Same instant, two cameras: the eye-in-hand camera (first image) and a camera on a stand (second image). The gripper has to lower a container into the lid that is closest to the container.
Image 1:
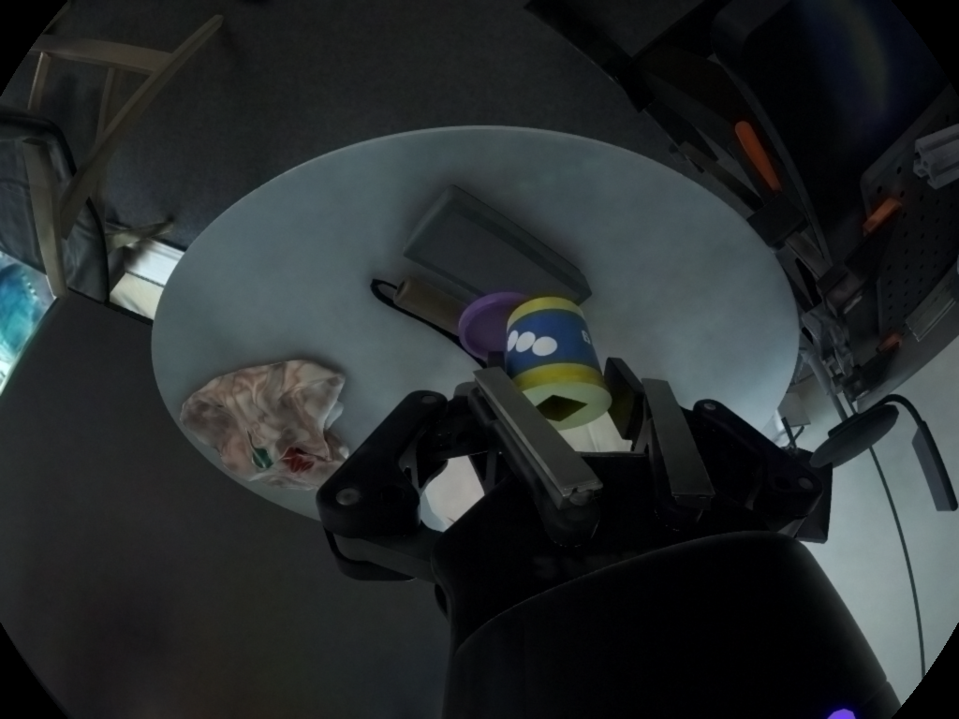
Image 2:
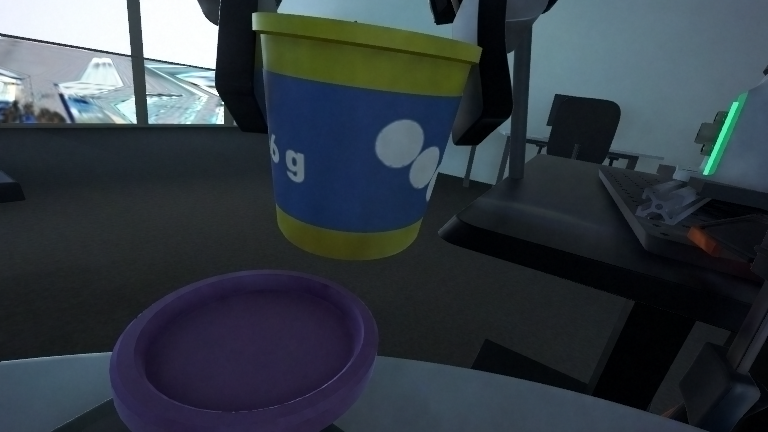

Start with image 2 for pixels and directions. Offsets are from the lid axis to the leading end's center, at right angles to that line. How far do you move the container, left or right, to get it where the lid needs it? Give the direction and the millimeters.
19 mm left
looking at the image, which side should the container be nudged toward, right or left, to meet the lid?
left
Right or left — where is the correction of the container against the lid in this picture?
Left
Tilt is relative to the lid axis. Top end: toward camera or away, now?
toward
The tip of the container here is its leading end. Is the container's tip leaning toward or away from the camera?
It's leaning away from the camera.
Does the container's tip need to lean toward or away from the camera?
It needs to lean toward the camera.
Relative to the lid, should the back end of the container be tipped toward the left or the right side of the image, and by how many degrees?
Toward the right side, 2 degrees
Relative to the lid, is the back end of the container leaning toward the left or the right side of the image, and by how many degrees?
Toward the left side, 2 degrees
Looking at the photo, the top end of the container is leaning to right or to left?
left
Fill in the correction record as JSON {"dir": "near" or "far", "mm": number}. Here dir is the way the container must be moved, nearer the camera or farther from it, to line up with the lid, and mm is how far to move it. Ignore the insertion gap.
{"dir": "near", "mm": 23}
